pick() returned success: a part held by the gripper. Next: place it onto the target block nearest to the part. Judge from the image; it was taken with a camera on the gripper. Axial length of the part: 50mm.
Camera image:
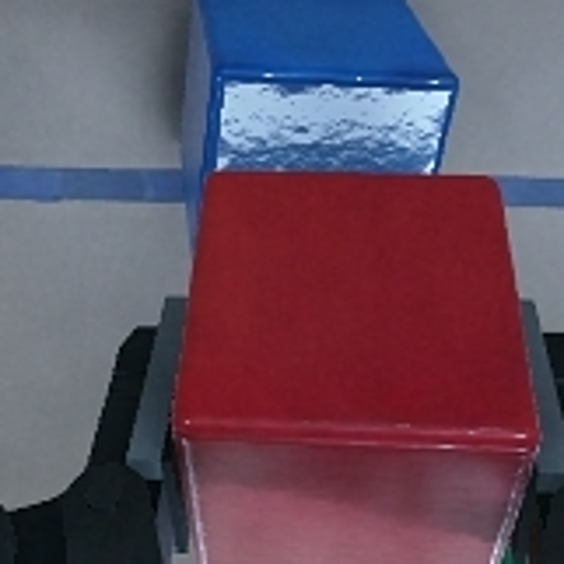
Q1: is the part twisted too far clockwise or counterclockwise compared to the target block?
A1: counterclockwise
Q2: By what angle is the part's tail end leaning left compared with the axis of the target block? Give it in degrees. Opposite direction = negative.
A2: 14
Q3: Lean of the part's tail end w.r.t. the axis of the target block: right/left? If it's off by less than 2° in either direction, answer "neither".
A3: Left
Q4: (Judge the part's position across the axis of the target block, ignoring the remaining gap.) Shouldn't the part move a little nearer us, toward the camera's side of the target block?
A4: Yes
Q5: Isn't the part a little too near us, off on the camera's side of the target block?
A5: No
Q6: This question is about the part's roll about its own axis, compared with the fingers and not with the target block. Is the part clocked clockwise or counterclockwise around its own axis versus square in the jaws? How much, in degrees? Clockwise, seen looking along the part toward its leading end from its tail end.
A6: 3° clockwise
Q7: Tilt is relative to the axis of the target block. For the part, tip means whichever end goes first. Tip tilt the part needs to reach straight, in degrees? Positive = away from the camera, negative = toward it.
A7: +10°
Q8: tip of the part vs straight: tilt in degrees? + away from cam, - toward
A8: -10°
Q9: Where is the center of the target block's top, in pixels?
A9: (323, 182)
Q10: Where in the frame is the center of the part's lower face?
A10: (346, 257)
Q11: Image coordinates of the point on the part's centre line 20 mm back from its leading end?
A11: (346, 350)
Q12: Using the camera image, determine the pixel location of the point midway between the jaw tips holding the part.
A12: (347, 350)
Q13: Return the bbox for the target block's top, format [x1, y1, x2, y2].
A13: [194, 69, 464, 279]
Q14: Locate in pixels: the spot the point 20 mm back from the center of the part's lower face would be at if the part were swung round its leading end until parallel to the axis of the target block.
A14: (371, 331)
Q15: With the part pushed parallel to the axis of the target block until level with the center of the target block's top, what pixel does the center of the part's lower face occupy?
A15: (323, 191)
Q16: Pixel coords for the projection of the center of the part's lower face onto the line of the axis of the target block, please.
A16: (346, 249)
